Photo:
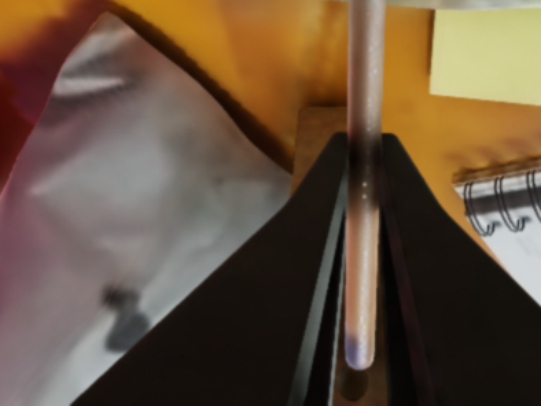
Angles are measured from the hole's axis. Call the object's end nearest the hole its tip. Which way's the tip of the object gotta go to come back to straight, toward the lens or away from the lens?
Away
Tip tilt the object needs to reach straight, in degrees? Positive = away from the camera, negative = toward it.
+22°
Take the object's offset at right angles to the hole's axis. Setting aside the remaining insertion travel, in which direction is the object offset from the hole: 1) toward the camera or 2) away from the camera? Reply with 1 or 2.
2
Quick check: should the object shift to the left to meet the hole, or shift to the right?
It should shift to the left.
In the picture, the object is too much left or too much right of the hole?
Too much right
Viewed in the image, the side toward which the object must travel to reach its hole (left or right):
Left
